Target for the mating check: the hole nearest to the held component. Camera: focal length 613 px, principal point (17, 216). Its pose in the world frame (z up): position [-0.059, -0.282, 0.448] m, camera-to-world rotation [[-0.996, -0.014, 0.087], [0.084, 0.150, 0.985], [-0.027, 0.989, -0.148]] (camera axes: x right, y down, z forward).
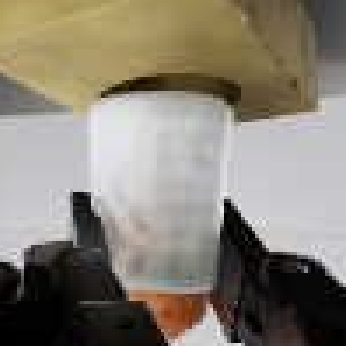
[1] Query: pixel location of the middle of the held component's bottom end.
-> (158, 103)

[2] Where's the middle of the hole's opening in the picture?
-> (168, 99)

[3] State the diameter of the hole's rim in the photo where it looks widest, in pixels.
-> 144

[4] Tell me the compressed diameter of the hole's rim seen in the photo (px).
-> 47

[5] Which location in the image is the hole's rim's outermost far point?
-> (167, 120)

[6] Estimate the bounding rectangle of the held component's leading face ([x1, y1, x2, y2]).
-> [91, 88, 230, 114]

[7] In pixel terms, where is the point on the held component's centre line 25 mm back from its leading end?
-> (155, 201)

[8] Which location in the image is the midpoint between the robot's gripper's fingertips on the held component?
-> (143, 229)

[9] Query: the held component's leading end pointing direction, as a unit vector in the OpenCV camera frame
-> [0.04, -1.00, 0.00]

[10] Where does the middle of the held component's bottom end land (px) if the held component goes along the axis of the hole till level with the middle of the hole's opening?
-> (158, 92)

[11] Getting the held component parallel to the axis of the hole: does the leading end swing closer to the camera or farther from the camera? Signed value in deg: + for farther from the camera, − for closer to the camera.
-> 8

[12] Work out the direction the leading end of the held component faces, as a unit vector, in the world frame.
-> [-0.02, -0.15, -0.99]

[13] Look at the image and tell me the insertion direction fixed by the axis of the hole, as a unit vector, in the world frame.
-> [0.00, 0.00, -1.00]

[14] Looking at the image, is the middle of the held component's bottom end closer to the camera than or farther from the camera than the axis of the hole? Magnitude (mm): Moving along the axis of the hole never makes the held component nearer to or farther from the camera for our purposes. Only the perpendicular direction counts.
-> Hard to tell from this view: probably between 9 mm closer and 3 mm farther. I'd look again from closer, or from another side.

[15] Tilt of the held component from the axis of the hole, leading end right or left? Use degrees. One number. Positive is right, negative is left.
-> 3

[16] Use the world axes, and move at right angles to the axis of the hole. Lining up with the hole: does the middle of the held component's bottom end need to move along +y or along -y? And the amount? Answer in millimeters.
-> Hard to tell from this view: somewhere between 1 mm -y and 9 mm +y. A closer look or another angle would help.

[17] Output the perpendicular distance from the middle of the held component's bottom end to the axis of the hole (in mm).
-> 6
